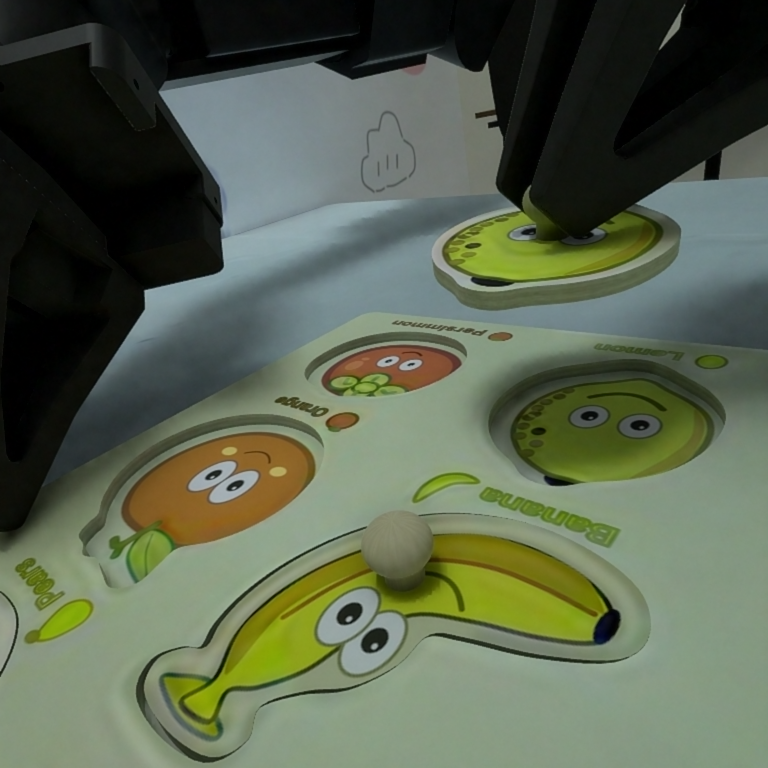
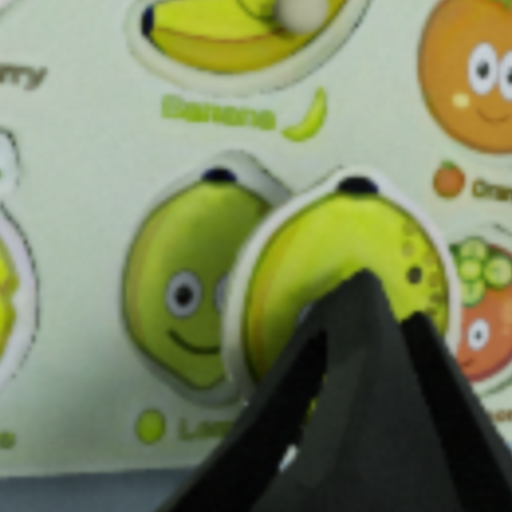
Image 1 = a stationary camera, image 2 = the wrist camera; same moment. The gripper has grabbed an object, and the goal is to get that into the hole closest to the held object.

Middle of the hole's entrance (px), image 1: (598, 412)
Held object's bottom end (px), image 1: (549, 252)
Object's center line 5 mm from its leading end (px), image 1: (549, 230)
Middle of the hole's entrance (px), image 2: (224, 283)
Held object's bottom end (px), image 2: (342, 318)
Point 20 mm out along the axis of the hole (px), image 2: (260, 300)
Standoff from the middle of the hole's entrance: 38 mm
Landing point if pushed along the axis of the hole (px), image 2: (262, 285)
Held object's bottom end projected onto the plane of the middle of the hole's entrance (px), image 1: (559, 404)
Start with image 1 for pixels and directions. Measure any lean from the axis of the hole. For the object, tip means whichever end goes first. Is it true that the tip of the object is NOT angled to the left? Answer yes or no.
no
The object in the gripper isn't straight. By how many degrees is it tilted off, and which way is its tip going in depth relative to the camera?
5°, tip away from the camera
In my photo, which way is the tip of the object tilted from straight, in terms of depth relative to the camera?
Away from the camera
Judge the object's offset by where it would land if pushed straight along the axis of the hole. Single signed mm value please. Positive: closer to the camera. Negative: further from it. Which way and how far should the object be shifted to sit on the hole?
4
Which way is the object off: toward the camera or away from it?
Away from the camera, 4 mm.
